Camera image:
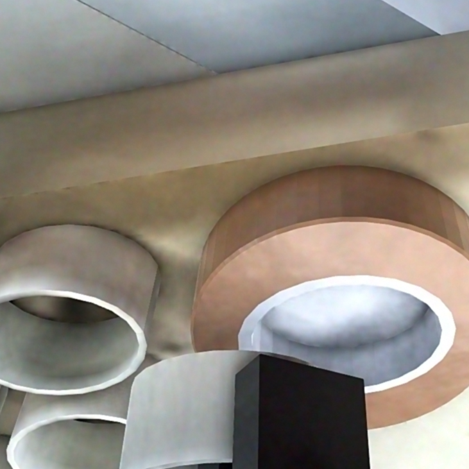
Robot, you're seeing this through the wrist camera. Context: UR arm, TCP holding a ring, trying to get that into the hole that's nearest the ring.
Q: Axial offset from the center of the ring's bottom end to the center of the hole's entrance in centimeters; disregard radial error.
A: 1.24 cm
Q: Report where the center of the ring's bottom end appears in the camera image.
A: [232, 388]
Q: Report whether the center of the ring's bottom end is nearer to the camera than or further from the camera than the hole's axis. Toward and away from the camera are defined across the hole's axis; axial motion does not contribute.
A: Nearer
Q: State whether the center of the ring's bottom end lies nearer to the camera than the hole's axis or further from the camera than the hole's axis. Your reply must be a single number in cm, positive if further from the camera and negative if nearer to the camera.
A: -0.12
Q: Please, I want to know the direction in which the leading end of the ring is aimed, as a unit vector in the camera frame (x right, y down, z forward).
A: [-0.01, -0.80, 0.61]
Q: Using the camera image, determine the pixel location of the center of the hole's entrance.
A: [346, 339]
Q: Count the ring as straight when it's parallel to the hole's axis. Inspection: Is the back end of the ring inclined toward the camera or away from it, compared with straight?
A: The back end is inclined 12.8° away from the camera.
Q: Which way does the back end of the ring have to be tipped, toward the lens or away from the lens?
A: Toward the lens
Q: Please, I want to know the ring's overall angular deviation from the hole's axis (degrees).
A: 12.8
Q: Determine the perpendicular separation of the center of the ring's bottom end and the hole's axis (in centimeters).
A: 2.01
